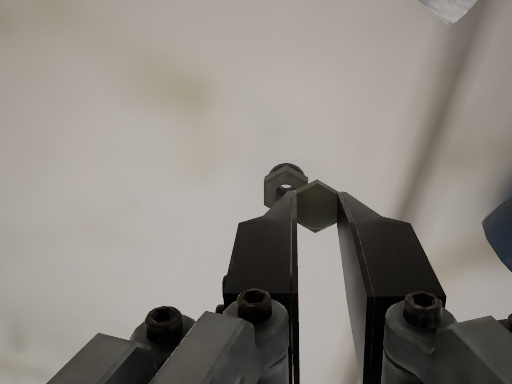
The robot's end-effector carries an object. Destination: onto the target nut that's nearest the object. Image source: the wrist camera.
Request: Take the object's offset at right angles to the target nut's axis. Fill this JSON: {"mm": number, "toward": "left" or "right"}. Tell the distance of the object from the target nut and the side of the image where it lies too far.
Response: {"mm": 9, "toward": "right"}
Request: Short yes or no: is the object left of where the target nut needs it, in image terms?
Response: No
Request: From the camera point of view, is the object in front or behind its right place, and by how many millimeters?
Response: In front, 4 mm
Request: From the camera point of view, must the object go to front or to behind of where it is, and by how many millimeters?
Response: To behind, 4 mm
